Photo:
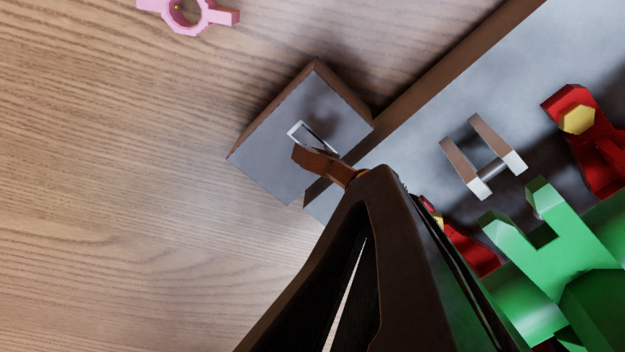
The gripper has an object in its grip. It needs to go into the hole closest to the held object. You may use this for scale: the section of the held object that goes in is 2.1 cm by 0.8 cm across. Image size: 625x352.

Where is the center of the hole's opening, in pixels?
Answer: [312, 143]
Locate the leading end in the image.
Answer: [309, 153]
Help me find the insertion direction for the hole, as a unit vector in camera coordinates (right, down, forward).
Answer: [-0.03, -0.46, 0.89]
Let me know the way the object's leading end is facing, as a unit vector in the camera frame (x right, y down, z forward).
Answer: [-0.42, -0.23, 0.88]
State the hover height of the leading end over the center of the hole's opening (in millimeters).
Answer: 10.5 mm
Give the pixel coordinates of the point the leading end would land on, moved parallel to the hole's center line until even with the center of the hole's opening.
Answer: [311, 144]
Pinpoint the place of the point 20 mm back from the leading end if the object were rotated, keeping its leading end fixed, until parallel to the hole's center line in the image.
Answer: [306, 173]
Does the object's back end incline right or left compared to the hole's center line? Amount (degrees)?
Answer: right, 21°
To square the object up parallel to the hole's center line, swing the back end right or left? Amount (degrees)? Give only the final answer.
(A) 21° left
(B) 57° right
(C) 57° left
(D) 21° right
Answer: A
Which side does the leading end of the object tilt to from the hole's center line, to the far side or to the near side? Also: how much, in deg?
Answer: far side, 17°
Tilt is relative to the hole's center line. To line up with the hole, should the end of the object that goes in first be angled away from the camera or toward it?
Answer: toward
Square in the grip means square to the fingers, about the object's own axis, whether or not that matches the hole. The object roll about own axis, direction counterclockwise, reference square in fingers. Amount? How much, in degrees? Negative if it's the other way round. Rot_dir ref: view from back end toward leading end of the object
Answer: 24
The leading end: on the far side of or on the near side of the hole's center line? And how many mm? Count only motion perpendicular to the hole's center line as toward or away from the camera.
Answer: far side, 0.7 mm
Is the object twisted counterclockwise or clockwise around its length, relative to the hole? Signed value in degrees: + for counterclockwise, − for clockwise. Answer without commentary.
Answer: 24
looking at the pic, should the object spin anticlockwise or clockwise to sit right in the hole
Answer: clockwise
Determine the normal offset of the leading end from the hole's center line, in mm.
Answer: 0.9 mm
